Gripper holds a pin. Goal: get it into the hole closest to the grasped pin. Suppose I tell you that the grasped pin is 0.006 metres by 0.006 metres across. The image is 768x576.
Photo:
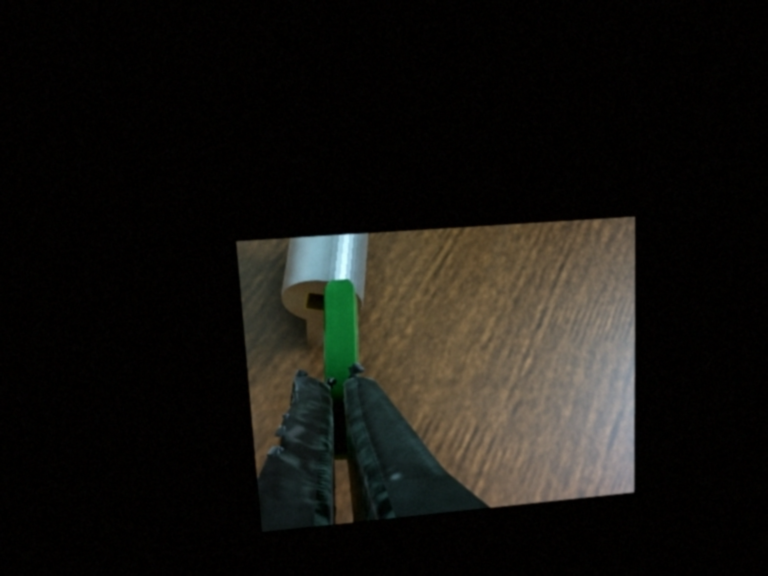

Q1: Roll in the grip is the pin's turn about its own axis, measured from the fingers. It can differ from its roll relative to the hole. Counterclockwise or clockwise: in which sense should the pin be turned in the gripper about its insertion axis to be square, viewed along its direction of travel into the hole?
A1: Clockwise

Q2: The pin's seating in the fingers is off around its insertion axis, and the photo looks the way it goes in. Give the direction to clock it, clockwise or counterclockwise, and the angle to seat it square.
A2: clockwise, 8°

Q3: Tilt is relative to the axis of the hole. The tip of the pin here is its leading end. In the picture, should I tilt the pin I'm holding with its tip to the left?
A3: No

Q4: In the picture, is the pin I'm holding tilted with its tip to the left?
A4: Yes

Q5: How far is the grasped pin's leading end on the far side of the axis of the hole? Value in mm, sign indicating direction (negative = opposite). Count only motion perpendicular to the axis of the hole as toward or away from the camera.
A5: -13.6

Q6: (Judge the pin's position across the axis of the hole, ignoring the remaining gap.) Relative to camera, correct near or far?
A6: Far

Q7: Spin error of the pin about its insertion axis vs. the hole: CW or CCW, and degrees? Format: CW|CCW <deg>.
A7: CCW 14

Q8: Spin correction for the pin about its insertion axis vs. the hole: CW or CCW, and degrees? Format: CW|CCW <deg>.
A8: CW 14

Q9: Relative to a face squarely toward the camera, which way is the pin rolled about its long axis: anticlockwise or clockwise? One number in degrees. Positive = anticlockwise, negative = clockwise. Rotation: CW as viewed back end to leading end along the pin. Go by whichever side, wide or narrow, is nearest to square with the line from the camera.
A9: 7

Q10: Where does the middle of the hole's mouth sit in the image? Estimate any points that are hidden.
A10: [322, 302]

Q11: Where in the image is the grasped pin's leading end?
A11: [340, 283]

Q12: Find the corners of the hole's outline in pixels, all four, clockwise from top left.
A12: [308, 292], [338, 296], [335, 312], [305, 308]

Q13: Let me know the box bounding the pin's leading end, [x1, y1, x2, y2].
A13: [326, 275, 354, 291]

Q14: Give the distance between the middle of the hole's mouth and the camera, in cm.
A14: 14.8 cm

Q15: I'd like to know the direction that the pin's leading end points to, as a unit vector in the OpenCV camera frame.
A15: [-0.05, -0.84, 0.53]

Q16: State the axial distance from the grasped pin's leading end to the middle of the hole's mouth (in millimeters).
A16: 3.3

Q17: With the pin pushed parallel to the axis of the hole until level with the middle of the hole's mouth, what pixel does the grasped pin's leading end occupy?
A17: [341, 270]

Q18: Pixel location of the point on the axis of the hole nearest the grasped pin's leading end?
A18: [320, 315]
